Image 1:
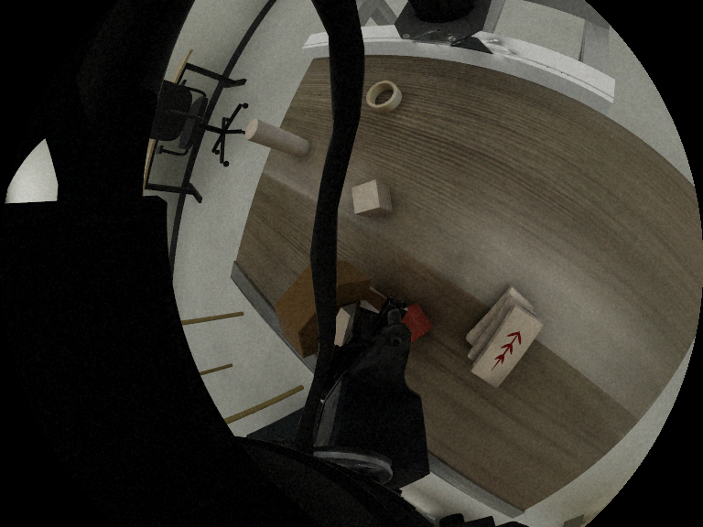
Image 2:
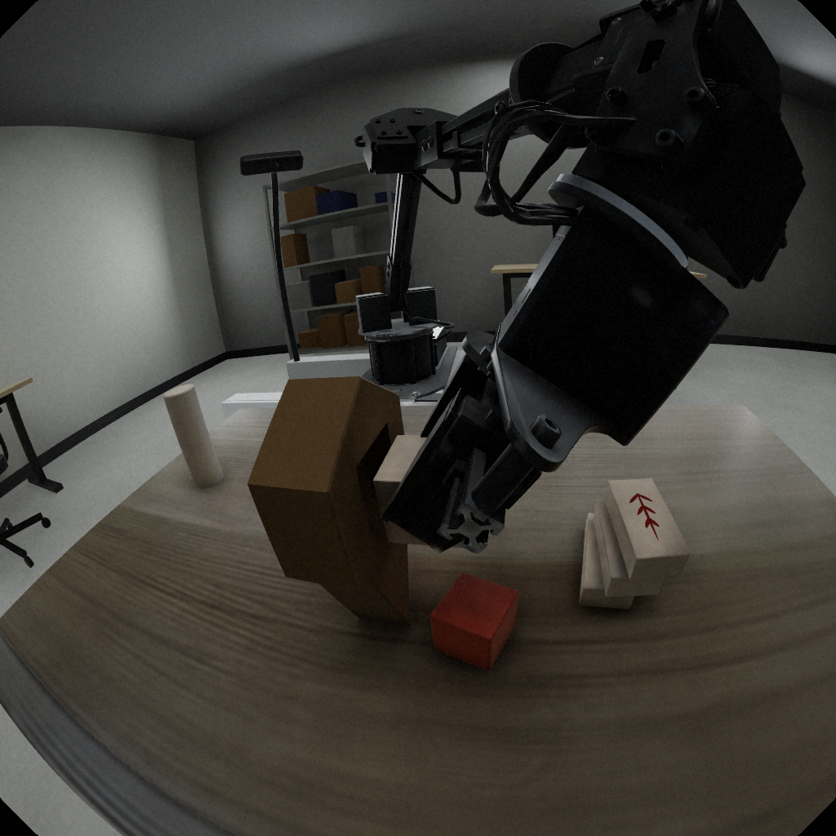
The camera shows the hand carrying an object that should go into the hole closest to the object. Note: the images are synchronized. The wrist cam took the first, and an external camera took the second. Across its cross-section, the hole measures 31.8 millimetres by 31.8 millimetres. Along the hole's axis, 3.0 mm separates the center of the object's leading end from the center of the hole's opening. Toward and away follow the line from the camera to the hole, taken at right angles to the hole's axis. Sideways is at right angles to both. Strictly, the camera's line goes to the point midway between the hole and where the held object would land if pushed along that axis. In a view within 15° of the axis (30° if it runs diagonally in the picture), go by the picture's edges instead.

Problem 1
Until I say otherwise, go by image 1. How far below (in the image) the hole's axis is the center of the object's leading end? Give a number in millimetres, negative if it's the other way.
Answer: -5.4
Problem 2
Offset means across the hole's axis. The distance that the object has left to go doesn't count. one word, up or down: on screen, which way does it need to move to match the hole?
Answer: down
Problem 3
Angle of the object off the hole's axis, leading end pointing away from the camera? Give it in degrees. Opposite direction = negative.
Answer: 1
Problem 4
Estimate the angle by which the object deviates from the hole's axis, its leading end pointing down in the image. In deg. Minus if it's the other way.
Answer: -1
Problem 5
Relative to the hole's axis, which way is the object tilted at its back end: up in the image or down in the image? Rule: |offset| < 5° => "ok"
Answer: ok
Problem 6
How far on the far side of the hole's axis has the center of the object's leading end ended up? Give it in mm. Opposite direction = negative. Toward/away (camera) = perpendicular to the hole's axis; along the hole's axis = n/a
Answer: 2.1
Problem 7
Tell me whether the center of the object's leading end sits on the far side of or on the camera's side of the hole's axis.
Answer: Far side
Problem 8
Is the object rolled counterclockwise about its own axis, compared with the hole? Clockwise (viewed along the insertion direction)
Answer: Yes
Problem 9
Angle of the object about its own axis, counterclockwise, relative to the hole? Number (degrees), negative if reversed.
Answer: 3
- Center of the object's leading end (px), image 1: (346, 317)
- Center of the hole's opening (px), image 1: (337, 320)
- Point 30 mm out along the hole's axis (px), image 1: (367, 346)
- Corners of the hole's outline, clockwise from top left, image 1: (332, 307), (358, 299), (342, 330), (315, 340)
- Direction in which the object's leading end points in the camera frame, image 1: [-0.69, -0.53, 0.49]
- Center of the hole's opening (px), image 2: (380, 481)
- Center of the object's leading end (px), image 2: (392, 487)
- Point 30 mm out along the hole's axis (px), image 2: (464, 485)
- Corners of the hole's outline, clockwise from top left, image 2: (387, 422), (398, 491), (373, 544), (355, 467)
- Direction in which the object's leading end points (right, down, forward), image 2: [-0.96, 0.01, 0.27]
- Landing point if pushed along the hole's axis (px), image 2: (384, 487)
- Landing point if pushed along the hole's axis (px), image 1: (343, 315)
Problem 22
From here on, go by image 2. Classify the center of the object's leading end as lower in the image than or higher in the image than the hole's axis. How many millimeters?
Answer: 2.0 mm lower
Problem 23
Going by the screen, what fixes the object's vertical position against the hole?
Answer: Bring it higher
